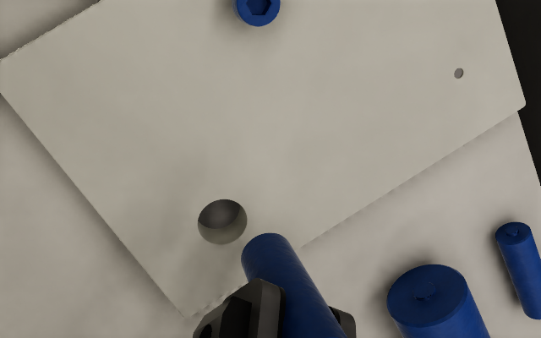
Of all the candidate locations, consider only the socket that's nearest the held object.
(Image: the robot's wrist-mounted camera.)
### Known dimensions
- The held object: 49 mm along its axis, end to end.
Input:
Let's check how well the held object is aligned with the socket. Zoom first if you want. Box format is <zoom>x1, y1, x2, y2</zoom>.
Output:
<zoom>130, 130, 320, 320</zoom>
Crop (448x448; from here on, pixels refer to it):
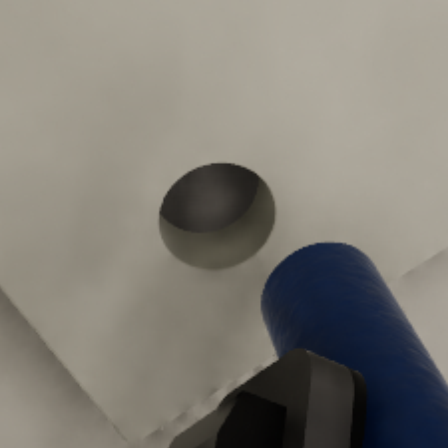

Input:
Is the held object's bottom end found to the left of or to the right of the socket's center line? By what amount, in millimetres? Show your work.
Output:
Leading end at (320, 295), socket at (217, 217)
Gap along the axis ≈ 24.0 mm
Pushed straight in, it lands at (281, 215)
Its miss has a component of 59.4 px right
Scale that way ≈ 6.89 px/mm
Offset = 59.4 / 6.89 = 8.6 mm
Final answer: 8.6 mm right

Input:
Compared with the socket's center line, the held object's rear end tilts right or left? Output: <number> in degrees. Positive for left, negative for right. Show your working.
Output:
Leading end at (320, 295)
30 mm back along its center line: (392, 438)
If it were straight, that would be at (389, 436)
The difference has a component of 1.2 px right
At about 9.61 px/mm, that's 1.2 / 9.61 = 0.1 mm
Its rear end leans asin(0.1 / 30) = 0° that way
Final answer: 0

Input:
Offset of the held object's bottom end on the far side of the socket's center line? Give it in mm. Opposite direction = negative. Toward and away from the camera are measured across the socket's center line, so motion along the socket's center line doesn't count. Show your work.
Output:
Leading end at (320, 295), socket at (217, 217)
Gap along the axis ≈ 24.0 mm
Pushed straight in, it lands at (281, 215)
Its miss has a component of 23.4 px to the far side
Scale that way ≈ 6.08 px/mm
Offset = 23.4 / 6.08 = 3.8 mm
Final answer: 3.8

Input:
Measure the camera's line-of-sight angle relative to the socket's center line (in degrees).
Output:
27

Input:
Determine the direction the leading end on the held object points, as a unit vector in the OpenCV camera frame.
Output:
[-0.26, -0.34, 0.91]

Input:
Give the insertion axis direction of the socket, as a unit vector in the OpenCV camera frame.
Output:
[-0.25, -0.33, 0.91]

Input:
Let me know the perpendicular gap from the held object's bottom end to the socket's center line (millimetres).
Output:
9.4
